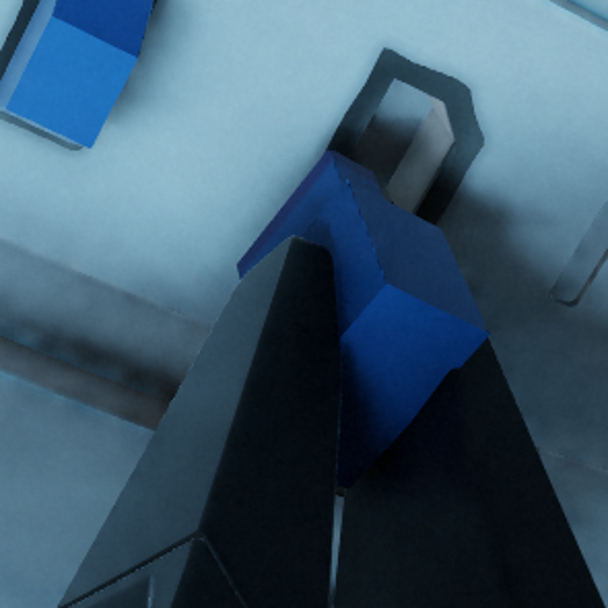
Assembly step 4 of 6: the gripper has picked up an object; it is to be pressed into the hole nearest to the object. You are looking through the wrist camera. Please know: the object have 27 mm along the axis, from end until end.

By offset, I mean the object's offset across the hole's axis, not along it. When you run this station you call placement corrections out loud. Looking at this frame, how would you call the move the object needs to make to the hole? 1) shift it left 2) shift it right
2
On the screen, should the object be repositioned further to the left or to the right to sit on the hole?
It should be repositioned further to the right.
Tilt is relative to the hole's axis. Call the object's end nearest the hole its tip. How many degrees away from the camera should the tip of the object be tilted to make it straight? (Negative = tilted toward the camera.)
9°
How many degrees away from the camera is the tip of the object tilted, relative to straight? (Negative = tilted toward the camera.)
-9°
